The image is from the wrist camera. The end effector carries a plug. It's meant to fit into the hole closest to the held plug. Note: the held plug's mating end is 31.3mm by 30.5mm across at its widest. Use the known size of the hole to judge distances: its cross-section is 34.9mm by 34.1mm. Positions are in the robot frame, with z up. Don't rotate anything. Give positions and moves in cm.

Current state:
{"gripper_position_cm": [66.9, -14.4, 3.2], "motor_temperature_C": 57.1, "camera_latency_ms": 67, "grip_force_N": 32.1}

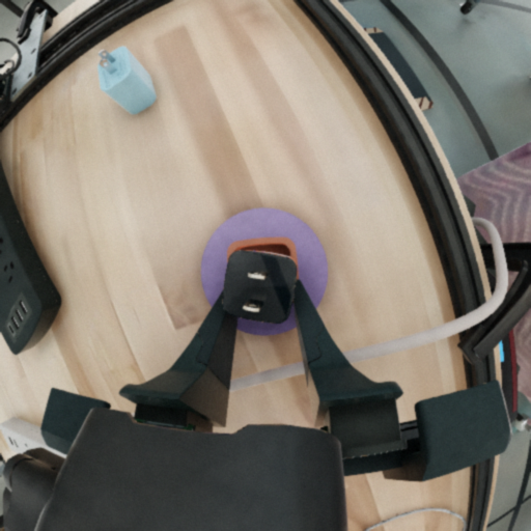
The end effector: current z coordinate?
3.2
